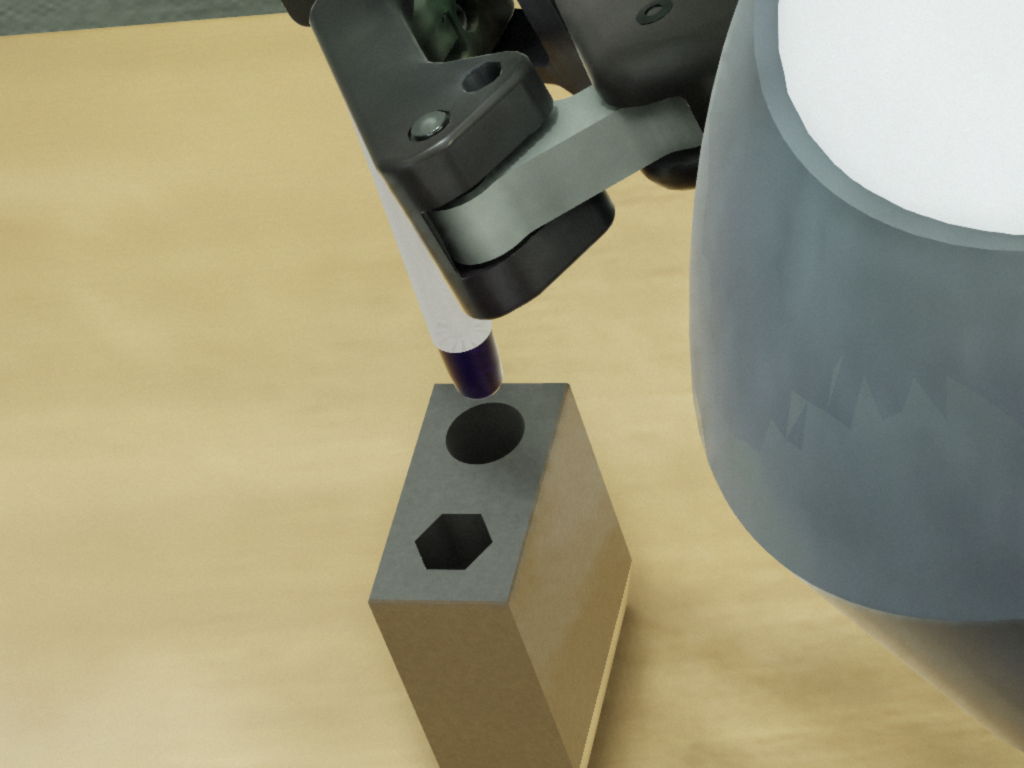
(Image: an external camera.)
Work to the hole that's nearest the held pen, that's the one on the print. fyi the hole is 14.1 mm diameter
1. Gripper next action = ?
Move the held pen 2.3 mm left and 1.9 mm away from the camera. Then slide it straight in.
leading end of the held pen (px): (482, 388)
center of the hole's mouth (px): (485, 433)
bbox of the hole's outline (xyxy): [445, 402, 524, 464]
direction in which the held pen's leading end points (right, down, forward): [0.23, 0.68, 0.70]
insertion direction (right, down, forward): [0.25, 0.67, 0.70]
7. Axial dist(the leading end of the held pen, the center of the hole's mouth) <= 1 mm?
no
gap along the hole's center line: 12.2 mm
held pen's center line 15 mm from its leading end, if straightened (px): (459, 328)
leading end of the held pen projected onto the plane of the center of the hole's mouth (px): (500, 436)
